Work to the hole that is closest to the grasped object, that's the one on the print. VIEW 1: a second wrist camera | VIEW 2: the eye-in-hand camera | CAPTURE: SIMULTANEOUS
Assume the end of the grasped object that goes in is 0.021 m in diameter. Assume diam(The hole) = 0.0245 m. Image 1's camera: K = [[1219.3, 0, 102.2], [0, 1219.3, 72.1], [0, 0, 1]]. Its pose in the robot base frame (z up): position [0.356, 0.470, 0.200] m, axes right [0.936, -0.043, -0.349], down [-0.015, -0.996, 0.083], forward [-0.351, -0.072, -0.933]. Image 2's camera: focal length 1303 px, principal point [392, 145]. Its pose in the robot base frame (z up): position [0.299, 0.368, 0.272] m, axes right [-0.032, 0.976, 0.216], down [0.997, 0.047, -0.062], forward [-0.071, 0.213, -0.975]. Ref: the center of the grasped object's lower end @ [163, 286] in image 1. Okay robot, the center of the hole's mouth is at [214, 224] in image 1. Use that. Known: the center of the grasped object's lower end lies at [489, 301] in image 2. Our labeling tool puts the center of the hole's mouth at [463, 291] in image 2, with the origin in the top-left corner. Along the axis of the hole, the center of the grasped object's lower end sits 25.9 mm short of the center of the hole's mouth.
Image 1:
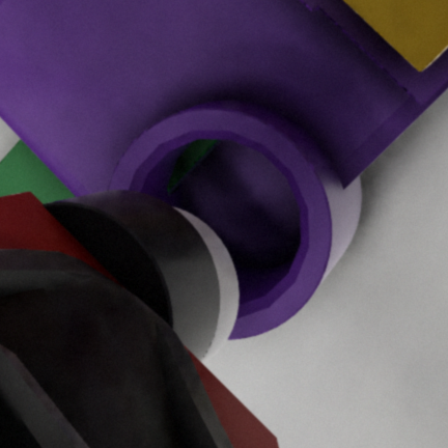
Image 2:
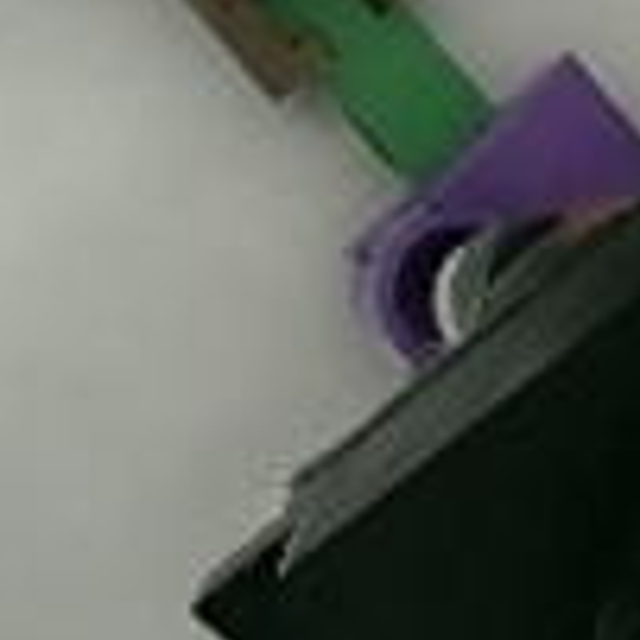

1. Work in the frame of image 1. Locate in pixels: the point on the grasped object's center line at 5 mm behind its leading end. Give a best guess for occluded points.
[148, 293]
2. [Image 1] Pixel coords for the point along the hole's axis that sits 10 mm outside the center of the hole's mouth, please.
[194, 239]
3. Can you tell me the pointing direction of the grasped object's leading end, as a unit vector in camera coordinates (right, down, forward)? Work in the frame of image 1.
[0.40, 0.00, 0.92]
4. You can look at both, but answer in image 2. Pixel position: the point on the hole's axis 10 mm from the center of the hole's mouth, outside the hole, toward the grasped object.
[478, 294]
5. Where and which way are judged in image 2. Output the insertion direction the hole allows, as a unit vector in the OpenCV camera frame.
[-0.22, 0.06, 0.97]
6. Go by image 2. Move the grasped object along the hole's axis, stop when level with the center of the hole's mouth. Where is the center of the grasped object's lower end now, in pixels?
[450, 293]
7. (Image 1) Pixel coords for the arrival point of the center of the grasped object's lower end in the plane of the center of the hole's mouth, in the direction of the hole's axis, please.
[217, 242]
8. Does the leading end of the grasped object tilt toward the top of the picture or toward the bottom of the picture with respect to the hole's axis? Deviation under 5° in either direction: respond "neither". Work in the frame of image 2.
neither
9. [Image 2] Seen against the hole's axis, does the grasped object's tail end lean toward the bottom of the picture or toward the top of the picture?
up
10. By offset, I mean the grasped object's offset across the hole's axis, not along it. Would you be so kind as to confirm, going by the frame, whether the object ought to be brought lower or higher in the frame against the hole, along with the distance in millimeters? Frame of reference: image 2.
Higher, 1 mm
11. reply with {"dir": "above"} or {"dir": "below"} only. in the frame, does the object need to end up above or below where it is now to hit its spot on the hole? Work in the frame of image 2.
{"dir": "above"}
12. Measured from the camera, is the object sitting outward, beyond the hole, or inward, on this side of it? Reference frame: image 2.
Inward
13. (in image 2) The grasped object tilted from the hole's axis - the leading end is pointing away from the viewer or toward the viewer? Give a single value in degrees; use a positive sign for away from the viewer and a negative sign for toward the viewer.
-4
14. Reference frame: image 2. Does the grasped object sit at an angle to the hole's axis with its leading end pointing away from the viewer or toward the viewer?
toward
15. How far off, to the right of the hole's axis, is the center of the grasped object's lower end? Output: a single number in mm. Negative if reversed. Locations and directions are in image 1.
+1
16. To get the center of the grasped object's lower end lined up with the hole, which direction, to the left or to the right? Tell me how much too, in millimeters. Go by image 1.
left, 1 mm
